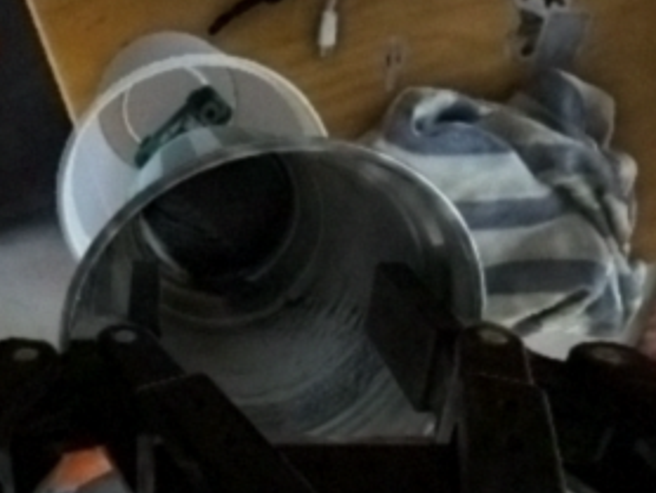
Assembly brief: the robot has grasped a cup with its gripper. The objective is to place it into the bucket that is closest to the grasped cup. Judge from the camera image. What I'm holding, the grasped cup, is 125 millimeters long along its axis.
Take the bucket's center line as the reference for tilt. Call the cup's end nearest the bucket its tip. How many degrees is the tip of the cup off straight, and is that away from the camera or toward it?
9°, away from the camera
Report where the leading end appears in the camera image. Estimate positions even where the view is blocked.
(212, 205)
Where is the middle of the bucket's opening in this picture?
(196, 202)
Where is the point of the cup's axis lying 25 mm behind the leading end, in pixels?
(219, 224)
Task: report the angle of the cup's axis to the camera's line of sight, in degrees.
17
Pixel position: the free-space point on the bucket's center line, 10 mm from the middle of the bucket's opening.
(200, 212)
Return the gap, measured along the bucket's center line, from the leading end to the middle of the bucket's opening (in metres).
0.0046
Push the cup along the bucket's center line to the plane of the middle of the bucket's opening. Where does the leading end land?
(211, 200)
